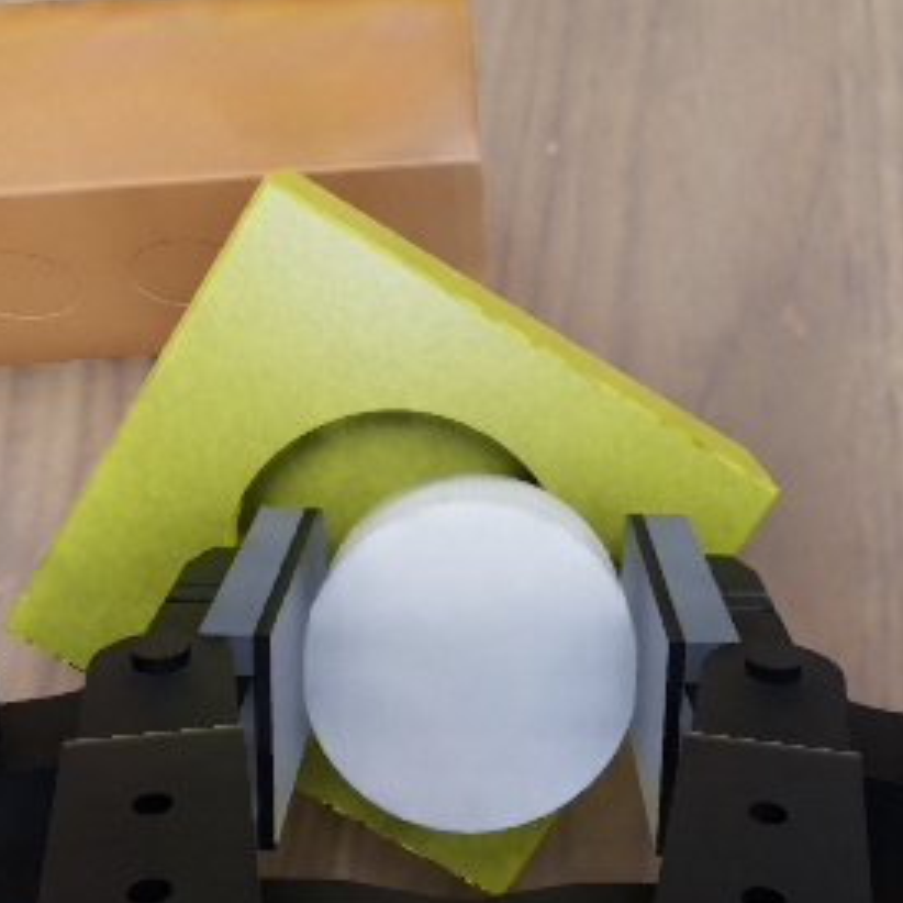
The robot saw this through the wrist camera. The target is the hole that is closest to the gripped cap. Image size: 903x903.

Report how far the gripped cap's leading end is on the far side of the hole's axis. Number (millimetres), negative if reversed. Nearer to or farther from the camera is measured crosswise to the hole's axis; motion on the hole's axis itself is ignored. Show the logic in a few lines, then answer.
Leading end at [472, 622], hole at [396, 579]
Gap along the axis ≈ 4.0 mm
Pushed straight in, it lands at [471, 610]
Its miss has a component of 26.6 px away from the camera
Scale that way ≈ 7.71 px/mm
Offset = 26.6 / 7.71 = 3.5 mm
Answer: 3.5
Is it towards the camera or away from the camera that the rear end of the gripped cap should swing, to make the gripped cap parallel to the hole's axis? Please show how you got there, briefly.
If it were straight, the gripped cap would be seen about 22° from end-on
It's seen about 16° from end-on
Its rear end leans 22 - 16 = 6° towards the camera, so its leading end points away from the camera
Answer: away
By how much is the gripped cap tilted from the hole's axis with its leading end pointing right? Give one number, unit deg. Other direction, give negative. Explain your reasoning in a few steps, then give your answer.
Leading end at [472, 622]
10 mm back along its center line: [471, 647]
If it were straight, that would be at [472, 656]
The difference has a component of 1.9 px left
At about 8.85 px/mm, that's 1.9 / 8.85 = 0.2 mm
Its rear end leans asin(0.2 / 10) = 1° that way, so its leading end points right
Answer: 1
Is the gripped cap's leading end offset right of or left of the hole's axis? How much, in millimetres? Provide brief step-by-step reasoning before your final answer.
Leading end at [472, 622], hole at [396, 579]
Gap along the axis ≈ 4.0 mm
Pushed straight in, it lands at [471, 610]
Its miss has a component of 77.6 px right
Scale that way ≈ 8.16 px/mm
Offset = 77.6 / 8.16 = 9.5 mm
Answer: 9.5 mm right
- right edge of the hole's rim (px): [569, 589]
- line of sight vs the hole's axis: 20°
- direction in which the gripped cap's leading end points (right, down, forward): [-0.02, -0.11, 0.99]
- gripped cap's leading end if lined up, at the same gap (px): [394, 590]
